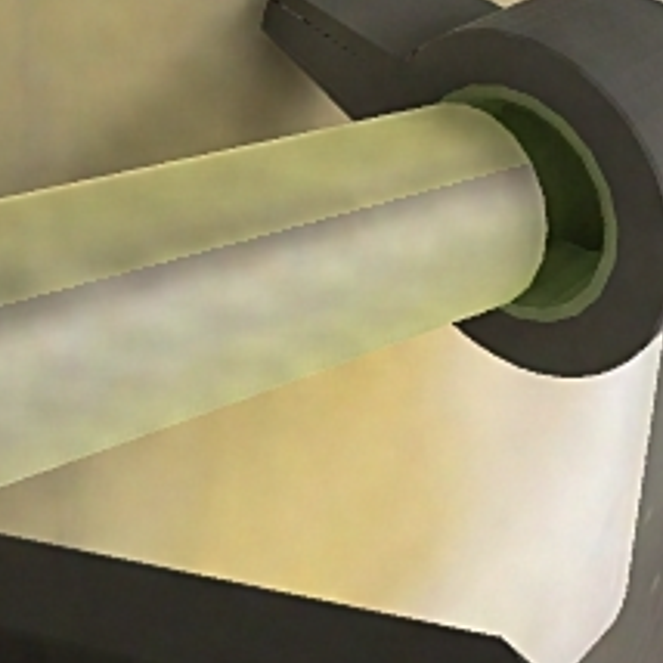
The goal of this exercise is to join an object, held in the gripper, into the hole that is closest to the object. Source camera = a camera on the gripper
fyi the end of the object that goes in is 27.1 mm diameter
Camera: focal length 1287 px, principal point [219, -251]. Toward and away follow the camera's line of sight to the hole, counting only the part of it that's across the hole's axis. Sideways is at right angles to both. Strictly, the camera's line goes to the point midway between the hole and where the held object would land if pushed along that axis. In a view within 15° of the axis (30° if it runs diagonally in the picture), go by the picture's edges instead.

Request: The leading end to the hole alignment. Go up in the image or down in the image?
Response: down
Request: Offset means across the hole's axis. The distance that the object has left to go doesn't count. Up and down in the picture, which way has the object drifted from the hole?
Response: Up
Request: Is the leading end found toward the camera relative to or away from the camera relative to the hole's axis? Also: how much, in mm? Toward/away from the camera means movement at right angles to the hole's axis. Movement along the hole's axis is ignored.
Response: 4.4 mm away
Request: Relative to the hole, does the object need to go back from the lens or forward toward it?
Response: Forward toward the lens, 4.4 mm.
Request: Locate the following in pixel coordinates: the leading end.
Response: [466, 202]
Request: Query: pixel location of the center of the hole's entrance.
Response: [509, 201]
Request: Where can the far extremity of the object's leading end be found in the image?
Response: [403, 240]
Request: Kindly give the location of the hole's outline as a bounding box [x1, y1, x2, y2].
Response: [424, 97, 604, 307]
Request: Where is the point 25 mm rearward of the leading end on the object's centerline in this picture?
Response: [341, 233]
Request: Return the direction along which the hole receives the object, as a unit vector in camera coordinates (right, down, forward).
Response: [0.70, -0.09, 0.71]
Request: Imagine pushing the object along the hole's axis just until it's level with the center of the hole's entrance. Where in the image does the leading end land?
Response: [477, 196]
